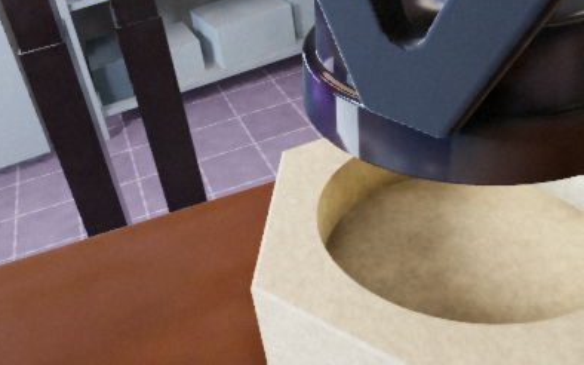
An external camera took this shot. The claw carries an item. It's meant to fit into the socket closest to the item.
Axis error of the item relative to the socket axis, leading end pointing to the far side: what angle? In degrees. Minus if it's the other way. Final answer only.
1
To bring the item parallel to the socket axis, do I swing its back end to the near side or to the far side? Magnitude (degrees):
1 deg to the far side
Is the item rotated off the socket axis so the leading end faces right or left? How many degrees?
3 deg left
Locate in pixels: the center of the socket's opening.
(465, 207)
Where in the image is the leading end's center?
(465, 85)
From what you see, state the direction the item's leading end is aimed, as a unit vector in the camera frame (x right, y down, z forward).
[0.16, 0.84, 0.52]
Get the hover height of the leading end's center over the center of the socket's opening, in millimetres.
29.9
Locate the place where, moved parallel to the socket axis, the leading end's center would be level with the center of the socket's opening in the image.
(464, 207)
